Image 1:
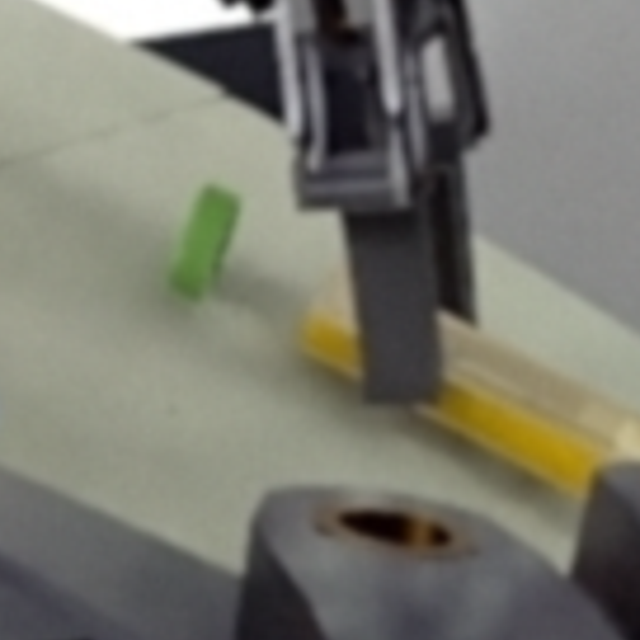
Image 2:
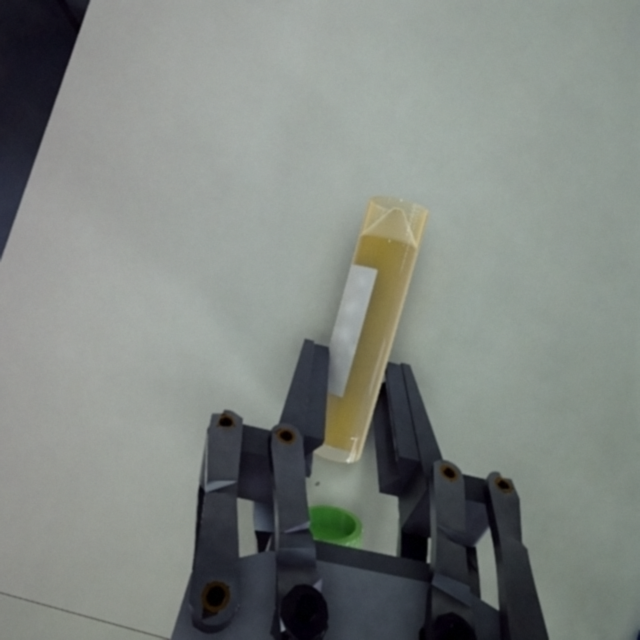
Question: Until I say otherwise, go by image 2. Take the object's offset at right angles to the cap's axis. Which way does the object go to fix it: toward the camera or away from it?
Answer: Toward the camera, 1.9 mm.
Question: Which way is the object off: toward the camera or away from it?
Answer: Away from the camera, 1.9 mm.
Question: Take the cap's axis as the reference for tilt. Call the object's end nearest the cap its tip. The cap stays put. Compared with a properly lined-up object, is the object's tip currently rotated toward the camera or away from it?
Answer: The tip is rotated 3° away from the camera.
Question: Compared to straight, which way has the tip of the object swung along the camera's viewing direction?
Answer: Away from the camera
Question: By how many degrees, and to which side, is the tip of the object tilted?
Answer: 11° to the left
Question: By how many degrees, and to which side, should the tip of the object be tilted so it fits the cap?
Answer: 11° to the right
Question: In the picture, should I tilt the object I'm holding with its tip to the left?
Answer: No
